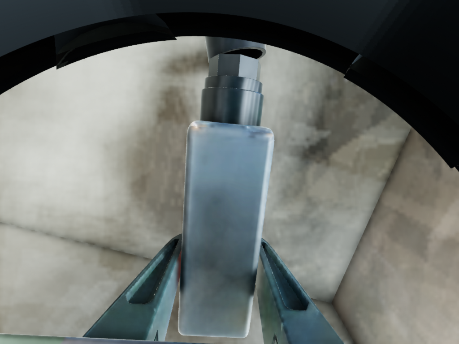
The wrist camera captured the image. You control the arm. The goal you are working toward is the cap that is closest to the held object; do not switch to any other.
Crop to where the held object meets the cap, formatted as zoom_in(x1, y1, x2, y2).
zoom_in(80, 0, 320, 240)
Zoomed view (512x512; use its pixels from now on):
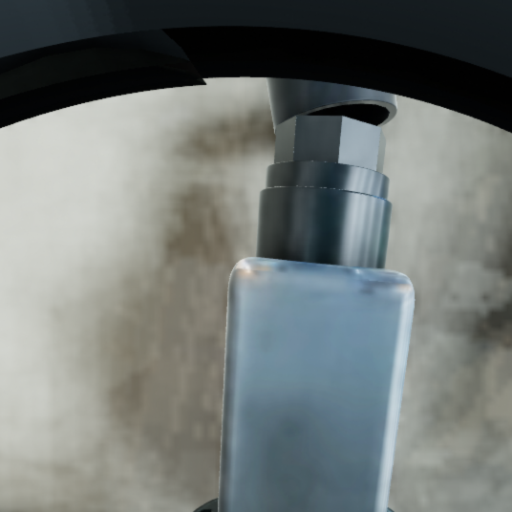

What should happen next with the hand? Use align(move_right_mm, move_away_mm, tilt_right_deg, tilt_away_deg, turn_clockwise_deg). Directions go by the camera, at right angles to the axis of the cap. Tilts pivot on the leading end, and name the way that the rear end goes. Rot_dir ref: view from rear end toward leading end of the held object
align(1.1, 11.0, 14, 1, 0)
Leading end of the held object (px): [332, 133]
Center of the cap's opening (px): [335, 124]
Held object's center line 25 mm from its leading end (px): [322, 247]
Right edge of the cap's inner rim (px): [389, 114]
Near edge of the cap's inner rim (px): [333, 106]
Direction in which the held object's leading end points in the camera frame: [0.09, -0.97, -0.22]
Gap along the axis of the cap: 5 mm
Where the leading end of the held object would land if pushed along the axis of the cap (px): [329, 110]
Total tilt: 14°
